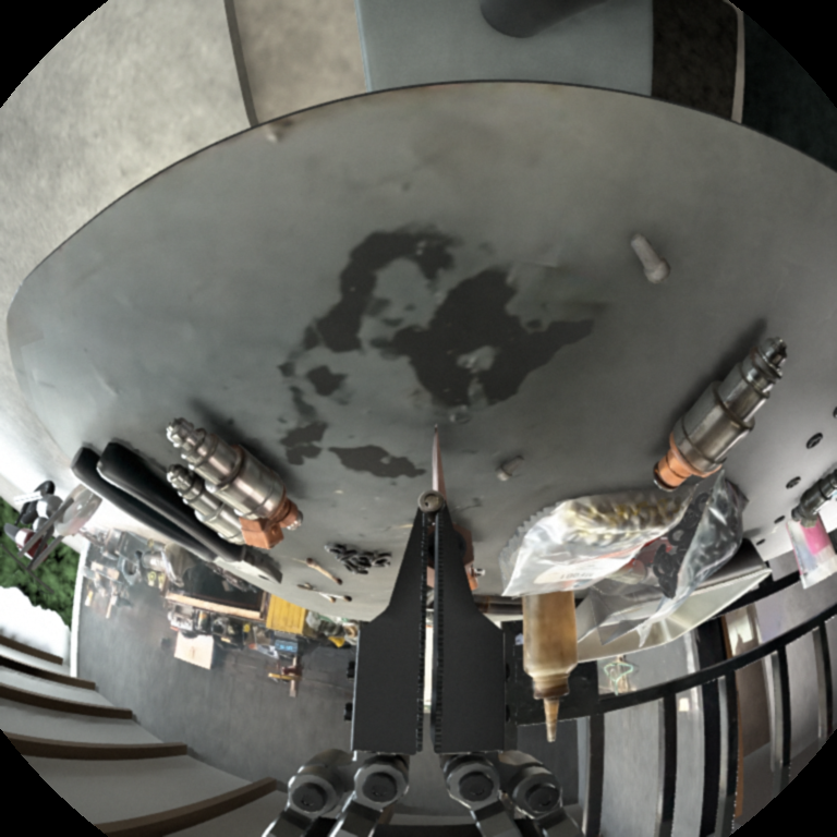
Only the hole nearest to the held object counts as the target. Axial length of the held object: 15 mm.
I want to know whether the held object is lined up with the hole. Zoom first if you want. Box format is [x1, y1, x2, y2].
[360, 450, 490, 580]
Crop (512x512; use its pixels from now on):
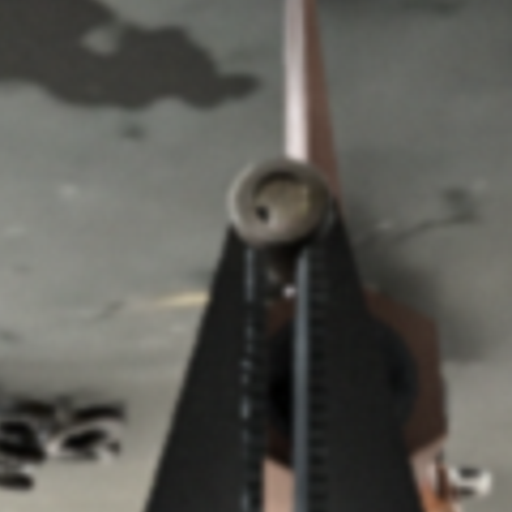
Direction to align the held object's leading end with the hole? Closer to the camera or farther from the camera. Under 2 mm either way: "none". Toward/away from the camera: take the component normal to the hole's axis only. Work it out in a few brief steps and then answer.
Leading end at [299, 269], hole at [337, 380]
Gap along the axis ≈ 1.2 mm
Pushed straight in, it lands at [297, 275]
Its miss has a component of 92.6 px farther from the camera
Scale that way ≈ 13.16 px/mm
Offset = 92.6 / 13.16 = 7.0 mm
Answer: Closer
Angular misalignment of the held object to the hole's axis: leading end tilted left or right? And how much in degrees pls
7° right
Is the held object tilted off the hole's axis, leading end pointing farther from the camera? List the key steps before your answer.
Leading end at [299, 269]
10 mm back along its center line: [287, 225]
If it were straight, that would be at [311, 205]
The difference has a component of 23.0 px closer to the camera
At about 13.97 px/mm, that's 23.0 / 13.97 = 1.6 mm
Its rear end leans asin(1.6 / 10) = 9° that way, so its leading end points farther from the camera
Answer: Yes
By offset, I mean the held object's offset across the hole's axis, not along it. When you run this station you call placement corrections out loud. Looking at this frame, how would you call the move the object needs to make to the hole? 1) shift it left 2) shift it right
2
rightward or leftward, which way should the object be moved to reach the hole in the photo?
rightward
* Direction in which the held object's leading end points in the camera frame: [0.12, 0.53, 0.84]
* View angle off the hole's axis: 20°
